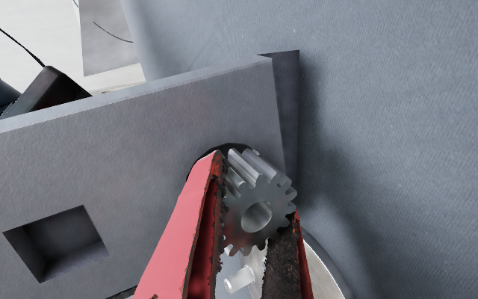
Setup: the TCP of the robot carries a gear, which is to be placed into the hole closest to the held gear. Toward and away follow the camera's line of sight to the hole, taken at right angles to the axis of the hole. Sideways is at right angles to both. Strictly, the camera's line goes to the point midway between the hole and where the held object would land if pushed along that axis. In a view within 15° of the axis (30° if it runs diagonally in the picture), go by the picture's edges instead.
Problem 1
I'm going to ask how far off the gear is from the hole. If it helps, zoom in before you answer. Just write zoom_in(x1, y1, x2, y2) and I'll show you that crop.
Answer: zoom_in(180, 110, 340, 270)
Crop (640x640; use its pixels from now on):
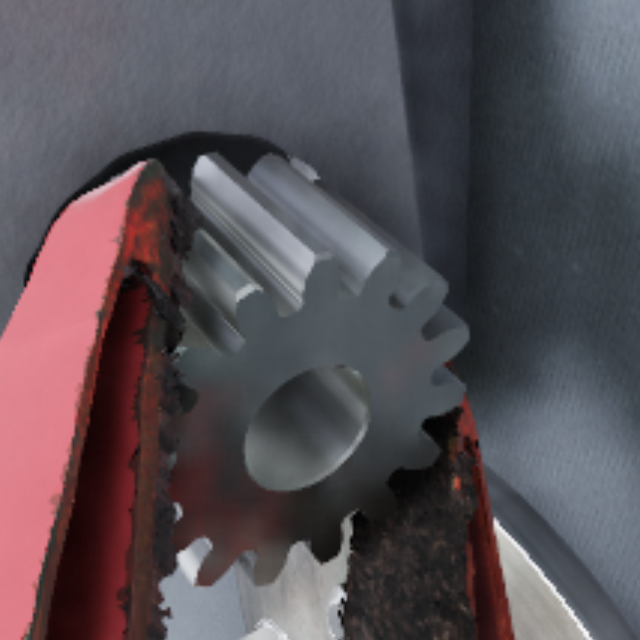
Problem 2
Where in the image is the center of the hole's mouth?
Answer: [191, 292]
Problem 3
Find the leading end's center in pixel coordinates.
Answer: [203, 308]
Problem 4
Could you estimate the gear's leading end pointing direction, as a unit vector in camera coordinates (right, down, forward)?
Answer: [-0.46, -0.40, 0.79]
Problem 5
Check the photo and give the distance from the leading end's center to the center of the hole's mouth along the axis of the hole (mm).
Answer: 4.0 mm
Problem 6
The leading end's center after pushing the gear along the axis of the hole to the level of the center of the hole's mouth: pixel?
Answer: [192, 292]
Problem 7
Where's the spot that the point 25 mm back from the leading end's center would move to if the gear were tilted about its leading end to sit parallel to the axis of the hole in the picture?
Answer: [284, 423]
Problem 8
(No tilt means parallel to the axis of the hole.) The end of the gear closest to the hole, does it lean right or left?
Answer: It leans left.
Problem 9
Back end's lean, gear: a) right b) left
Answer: a
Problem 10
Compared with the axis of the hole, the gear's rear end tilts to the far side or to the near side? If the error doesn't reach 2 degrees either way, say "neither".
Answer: far side
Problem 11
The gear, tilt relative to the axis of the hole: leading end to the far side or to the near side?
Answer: near side
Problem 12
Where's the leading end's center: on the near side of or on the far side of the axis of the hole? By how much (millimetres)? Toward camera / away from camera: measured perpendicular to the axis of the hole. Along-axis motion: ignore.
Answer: far side, 0.1 mm
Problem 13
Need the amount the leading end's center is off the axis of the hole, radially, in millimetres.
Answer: 0.1 mm
